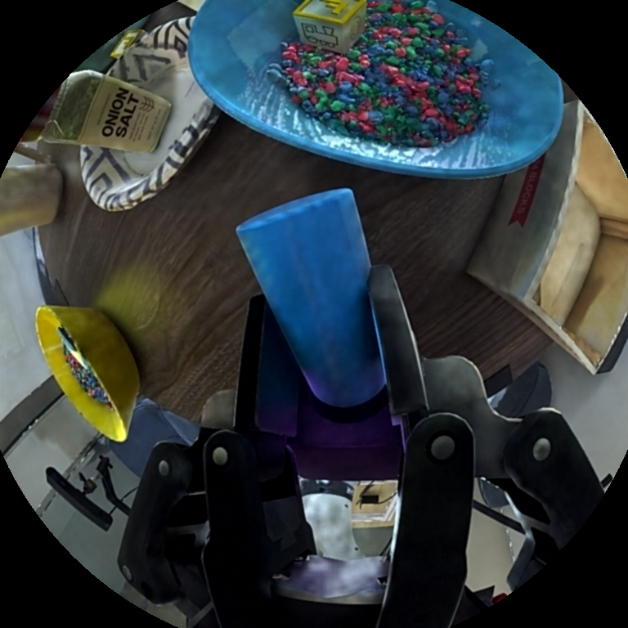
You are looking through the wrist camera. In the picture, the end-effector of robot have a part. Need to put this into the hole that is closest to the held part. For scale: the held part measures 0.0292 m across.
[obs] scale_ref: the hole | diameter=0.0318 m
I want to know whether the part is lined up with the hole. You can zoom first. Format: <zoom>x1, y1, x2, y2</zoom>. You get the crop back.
<zoom>260, 190, 560, 490</zoom>
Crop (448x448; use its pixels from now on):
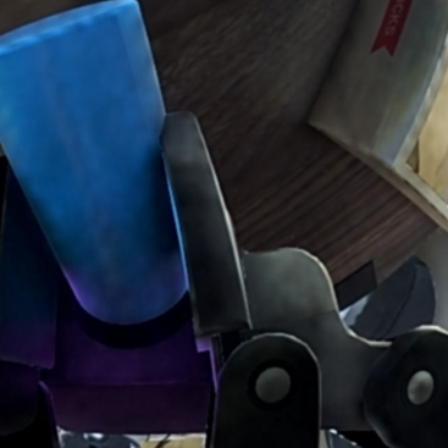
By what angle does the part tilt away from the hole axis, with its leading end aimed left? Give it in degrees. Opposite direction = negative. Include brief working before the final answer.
Leading end at (133, 275)
50 mm back along its center line: (66, 77)
If it were straight, that would be at (70, 80)
The difference has a component of 2.5 px left
At about 6.08 px/mm, that's 2.5 / 6.08 = 0.4 mm
Its tail end leans asin(0.4 / 50) = 0° that way
Answer: 0
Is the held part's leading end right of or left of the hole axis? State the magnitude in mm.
Right, 0.7 mm
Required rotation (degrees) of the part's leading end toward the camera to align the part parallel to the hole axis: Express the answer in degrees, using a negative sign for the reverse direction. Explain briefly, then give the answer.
If it were straight, the part would be seen about 39° from end-on
It's seen about 42° from end-on
Its tail end leans 42 - 39 = 3° away from the camera, so its leading end points toward the camera
Answer: -3
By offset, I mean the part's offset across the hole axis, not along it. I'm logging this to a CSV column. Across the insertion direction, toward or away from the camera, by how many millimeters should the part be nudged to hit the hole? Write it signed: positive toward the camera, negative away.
2.8
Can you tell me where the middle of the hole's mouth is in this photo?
(134, 290)
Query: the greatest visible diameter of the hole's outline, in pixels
130 px
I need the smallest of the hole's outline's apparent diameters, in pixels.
103 px
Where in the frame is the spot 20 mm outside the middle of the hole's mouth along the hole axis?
(116, 234)
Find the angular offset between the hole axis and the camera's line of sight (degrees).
37 degrees
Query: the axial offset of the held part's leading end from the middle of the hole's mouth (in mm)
2.4 mm
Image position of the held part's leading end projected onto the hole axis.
(132, 284)
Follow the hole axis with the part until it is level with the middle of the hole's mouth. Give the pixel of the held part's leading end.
(134, 280)
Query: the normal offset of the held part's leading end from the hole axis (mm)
2.9 mm
